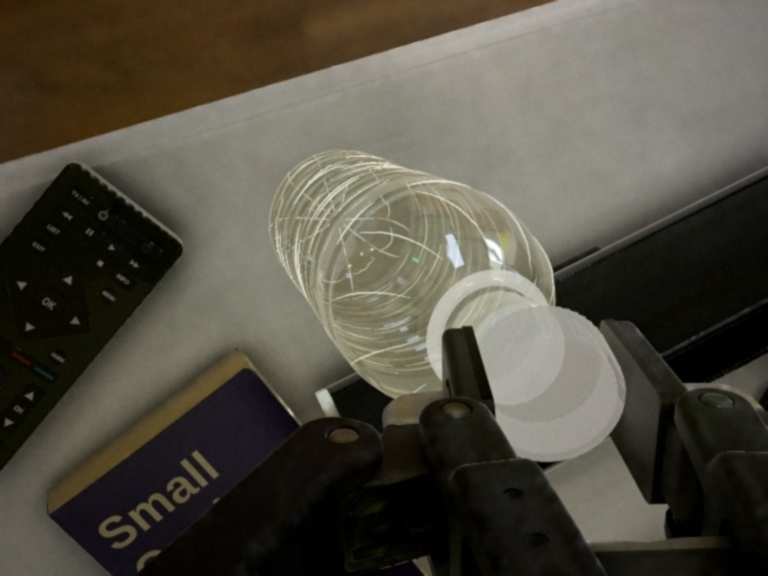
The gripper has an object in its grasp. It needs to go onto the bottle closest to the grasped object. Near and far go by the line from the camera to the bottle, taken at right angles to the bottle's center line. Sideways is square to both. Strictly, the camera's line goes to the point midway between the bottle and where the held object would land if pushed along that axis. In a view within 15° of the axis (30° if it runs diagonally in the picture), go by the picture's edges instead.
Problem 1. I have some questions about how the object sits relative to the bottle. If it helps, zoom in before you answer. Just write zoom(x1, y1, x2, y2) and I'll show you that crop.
zoom(370, 210, 630, 470)
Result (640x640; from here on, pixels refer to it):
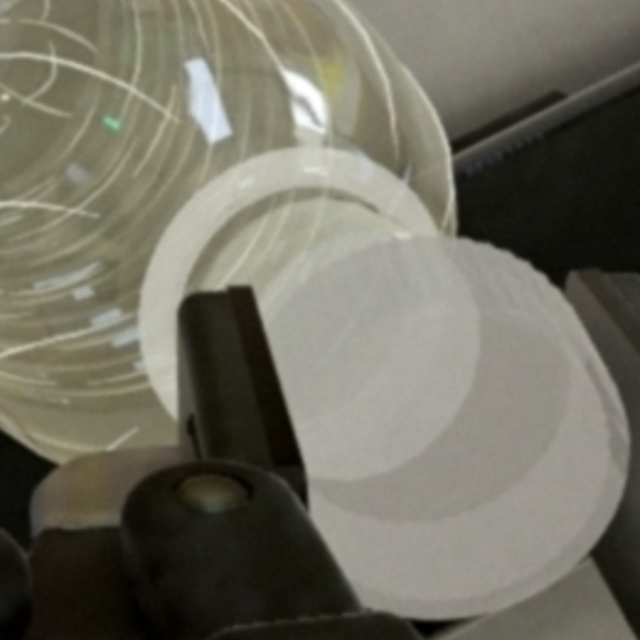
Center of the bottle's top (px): (361,357)
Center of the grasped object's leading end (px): (418,391)
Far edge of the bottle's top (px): (451,424)
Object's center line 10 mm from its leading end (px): (441,449)
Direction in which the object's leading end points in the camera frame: [0.00, -0.37, 0.93]
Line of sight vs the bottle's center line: 32°
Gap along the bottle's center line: 10.6 mm
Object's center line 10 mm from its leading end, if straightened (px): (475,434)
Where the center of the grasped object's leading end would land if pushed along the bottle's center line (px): (364,351)
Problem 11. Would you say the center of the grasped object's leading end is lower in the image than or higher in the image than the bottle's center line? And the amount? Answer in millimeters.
0.6 mm higher
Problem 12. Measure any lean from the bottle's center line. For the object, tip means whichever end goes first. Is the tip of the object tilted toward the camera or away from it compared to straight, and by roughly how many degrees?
Away from the camera, 8°
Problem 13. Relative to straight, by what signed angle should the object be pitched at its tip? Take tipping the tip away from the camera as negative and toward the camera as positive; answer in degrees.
+8°
